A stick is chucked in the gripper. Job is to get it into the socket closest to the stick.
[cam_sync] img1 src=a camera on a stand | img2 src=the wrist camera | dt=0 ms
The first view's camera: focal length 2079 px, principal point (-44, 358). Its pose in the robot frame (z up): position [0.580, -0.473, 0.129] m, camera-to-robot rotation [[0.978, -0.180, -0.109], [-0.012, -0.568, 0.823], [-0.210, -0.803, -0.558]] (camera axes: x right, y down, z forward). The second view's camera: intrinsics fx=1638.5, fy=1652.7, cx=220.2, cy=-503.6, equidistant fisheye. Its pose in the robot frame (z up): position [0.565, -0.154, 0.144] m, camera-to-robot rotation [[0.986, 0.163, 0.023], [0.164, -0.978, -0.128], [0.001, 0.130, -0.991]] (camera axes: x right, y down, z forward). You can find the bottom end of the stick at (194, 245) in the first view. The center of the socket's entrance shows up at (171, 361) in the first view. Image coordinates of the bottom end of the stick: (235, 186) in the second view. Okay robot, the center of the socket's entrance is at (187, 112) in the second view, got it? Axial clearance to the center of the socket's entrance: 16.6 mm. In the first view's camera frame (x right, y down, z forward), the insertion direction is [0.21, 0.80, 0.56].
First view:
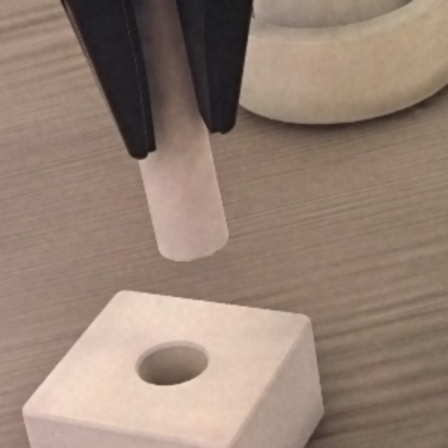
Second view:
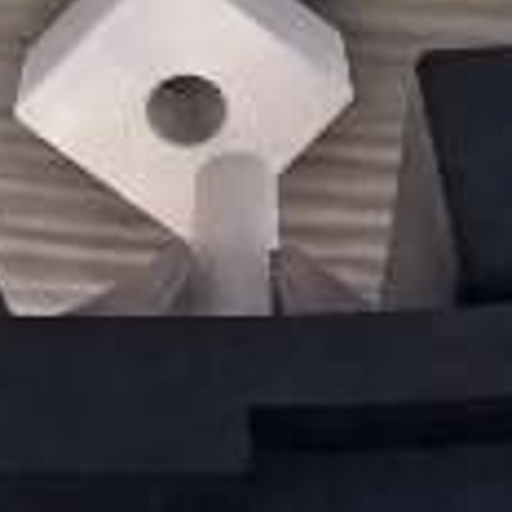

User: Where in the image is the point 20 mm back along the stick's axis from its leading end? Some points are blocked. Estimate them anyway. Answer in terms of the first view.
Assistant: (163, 101)
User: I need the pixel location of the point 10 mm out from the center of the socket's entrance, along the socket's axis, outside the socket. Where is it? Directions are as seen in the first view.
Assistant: (159, 298)
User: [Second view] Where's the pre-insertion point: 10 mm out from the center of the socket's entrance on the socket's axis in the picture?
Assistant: (185, 154)
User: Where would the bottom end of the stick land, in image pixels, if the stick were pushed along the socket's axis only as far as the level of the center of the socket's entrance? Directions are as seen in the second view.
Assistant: (233, 114)
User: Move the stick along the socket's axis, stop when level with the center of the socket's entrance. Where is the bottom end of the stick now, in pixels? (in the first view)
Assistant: (212, 350)
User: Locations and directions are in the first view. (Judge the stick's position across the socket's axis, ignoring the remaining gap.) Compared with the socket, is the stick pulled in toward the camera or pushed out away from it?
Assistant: Pushed out
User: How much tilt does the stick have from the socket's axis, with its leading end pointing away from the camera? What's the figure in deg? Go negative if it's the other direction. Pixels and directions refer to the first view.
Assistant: -6
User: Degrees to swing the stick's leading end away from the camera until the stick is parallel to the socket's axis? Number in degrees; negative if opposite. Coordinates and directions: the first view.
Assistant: 6
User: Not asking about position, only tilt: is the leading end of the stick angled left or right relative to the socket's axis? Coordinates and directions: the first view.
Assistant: right
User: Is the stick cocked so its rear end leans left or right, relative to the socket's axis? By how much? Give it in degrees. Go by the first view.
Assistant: 2 deg left
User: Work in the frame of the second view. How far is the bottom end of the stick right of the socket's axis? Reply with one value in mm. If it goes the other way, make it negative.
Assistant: 6
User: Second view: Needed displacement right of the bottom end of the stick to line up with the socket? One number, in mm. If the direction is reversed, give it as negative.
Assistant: -6
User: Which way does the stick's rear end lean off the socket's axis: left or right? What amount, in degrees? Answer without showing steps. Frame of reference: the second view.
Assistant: 1 deg left
